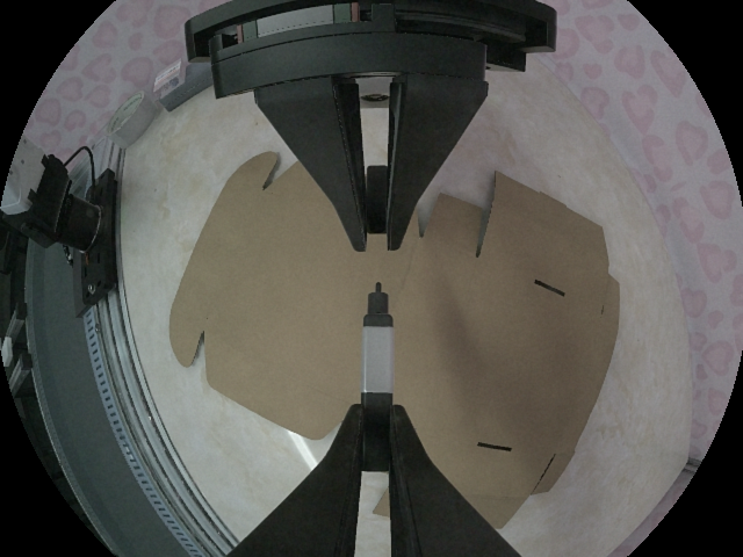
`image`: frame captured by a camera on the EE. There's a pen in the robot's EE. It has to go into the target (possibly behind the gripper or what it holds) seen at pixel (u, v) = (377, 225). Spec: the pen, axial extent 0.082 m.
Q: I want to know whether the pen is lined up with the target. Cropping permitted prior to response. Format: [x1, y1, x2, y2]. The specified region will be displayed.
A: [290, 190, 470, 370]
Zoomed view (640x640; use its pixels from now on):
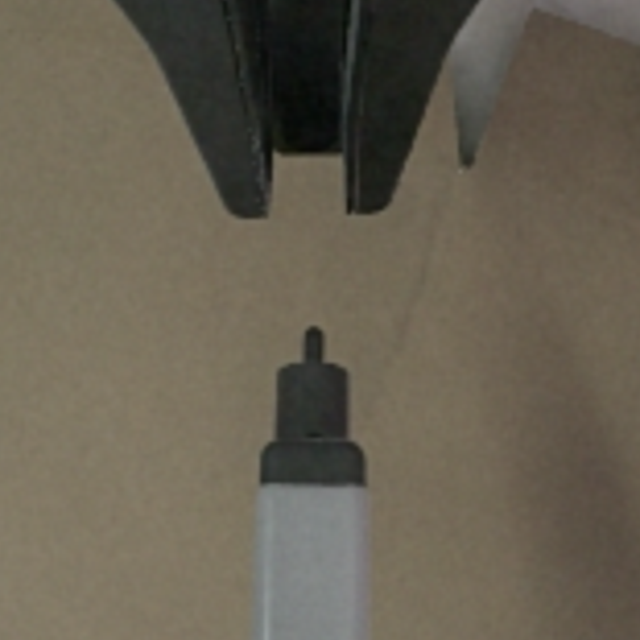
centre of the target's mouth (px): [309, 126]
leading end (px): [314, 327]
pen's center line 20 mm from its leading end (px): [312, 475]
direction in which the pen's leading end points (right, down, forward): [0.02, -0.90, 0.44]
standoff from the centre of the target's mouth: 2.76 cm
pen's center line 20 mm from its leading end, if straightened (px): [312, 474]
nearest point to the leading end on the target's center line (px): [307, 302]
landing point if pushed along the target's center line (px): [315, 156]
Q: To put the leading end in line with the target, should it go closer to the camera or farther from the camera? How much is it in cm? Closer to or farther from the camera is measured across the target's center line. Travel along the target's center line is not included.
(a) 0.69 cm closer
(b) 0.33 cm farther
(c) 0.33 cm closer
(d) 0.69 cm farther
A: a
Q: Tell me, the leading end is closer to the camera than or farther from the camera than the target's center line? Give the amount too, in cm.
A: 0.69 cm farther
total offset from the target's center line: 0.69 cm
